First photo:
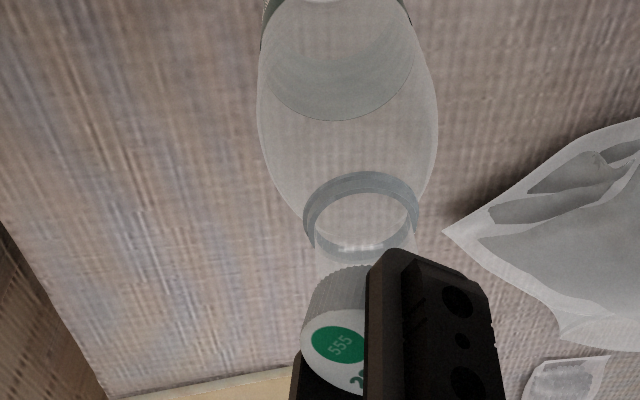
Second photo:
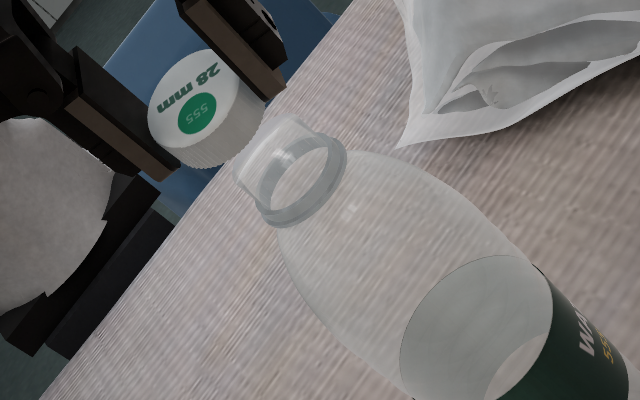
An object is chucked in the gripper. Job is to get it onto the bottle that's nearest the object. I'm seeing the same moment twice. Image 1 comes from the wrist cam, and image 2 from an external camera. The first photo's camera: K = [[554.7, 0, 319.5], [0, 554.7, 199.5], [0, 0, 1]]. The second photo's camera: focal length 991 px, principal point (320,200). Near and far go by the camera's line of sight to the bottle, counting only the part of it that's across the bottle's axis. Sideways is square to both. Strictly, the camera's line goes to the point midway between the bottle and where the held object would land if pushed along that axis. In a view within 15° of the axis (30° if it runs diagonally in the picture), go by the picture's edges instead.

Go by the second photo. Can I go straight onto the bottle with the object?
No. Swing the object's back end 17.2° away from the camera, pivoting on its leading end. Shift the object 2.5 mm up in the image. Then slide it straight on.
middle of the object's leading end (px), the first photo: (378,312)
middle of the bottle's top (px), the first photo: (367,261)
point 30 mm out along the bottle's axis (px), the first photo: (385,369)
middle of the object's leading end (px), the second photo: (219,119)
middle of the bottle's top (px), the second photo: (266,149)
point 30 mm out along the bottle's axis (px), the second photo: (191,82)
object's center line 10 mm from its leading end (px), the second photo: (197,100)
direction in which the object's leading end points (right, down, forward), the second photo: [0.50, 0.42, 0.75]
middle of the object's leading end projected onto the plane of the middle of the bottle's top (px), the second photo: (260,156)
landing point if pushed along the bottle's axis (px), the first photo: (368,255)
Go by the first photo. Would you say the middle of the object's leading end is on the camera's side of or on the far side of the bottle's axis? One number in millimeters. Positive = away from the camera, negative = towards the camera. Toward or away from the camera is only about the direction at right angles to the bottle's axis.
-2.4
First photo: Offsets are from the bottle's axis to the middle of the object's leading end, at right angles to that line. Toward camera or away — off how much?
2.4 mm toward the camera.
